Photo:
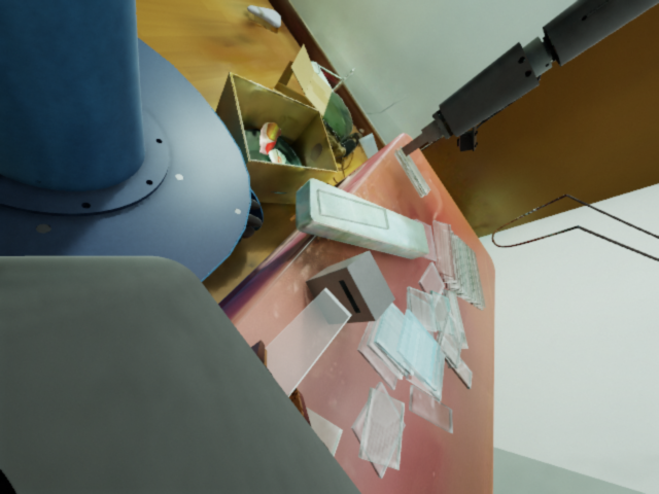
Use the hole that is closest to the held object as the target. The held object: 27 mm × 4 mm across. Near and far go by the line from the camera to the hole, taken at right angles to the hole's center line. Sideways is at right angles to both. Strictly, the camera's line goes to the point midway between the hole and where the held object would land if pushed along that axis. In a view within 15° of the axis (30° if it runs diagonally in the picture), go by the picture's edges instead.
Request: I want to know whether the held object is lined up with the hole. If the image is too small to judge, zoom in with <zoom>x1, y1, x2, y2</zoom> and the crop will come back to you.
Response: <zoom>220, 260, 400, 440</zoom>
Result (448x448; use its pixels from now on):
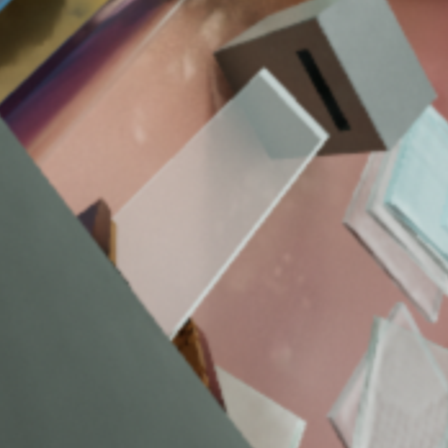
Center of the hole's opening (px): (323, 90)
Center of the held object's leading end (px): (293, 104)
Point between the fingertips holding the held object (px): (124, 294)
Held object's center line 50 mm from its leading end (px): (176, 235)
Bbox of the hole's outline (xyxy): [295, 48, 351, 131]
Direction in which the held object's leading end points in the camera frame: [0.58, -0.46, 0.68]
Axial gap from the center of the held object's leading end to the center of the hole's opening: 11.9 mm
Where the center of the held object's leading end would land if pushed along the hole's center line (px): (317, 83)
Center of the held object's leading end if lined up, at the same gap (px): (300, 111)
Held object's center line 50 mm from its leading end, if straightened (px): (162, 216)
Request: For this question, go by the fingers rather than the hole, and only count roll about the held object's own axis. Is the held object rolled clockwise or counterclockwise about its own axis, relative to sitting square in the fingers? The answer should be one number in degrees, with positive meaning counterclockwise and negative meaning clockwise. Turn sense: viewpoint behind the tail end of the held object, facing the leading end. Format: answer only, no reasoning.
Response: 16
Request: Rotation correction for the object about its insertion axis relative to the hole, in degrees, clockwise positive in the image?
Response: +16
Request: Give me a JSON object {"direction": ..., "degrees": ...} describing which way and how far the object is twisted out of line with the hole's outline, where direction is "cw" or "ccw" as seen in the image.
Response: {"direction": "ccw", "degrees": 16}
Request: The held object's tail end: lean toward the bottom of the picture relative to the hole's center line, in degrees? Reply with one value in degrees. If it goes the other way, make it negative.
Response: 6
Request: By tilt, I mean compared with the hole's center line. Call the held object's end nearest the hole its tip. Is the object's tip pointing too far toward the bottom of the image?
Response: No
